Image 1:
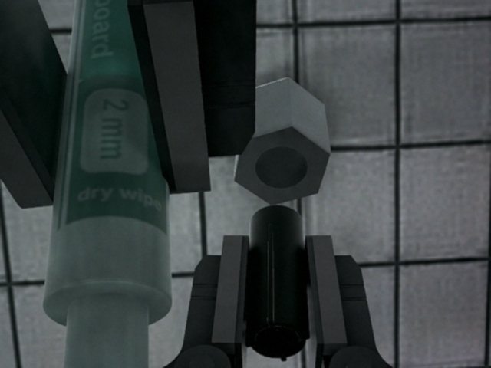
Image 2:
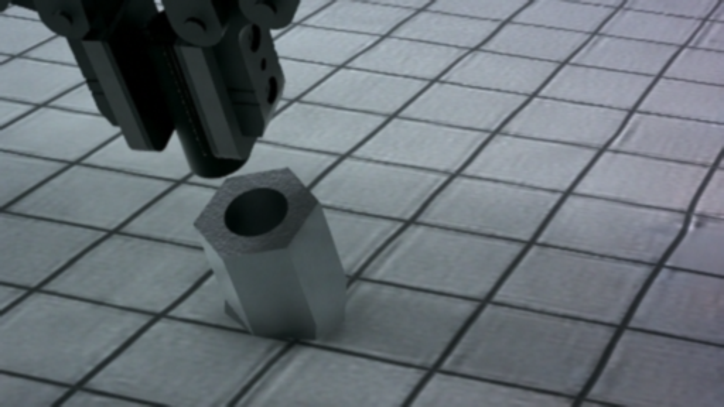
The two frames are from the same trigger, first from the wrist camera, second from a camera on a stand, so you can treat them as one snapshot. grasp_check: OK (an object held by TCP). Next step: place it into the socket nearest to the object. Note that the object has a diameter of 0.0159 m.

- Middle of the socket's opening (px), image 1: (281, 168)
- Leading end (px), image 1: (276, 225)
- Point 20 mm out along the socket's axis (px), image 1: (282, 209)
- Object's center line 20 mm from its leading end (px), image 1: (276, 275)
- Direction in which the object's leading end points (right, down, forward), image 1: [0.04, -0.60, 0.80]
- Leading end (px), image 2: (219, 156)
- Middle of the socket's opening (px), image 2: (256, 212)
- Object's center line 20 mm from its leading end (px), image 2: (197, 95)
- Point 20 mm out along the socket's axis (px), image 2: (234, 156)
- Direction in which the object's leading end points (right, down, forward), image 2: [0.21, 0.69, 0.69]
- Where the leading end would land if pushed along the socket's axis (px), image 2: (245, 221)
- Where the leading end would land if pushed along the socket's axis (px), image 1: (275, 176)
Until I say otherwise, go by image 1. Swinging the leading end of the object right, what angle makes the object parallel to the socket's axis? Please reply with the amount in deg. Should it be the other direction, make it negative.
0
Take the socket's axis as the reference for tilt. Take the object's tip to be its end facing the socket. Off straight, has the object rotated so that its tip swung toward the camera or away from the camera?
Away from the camera
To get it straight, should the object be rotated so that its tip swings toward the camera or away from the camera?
Toward the camera
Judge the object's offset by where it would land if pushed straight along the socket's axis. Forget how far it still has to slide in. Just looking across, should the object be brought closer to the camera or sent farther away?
closer
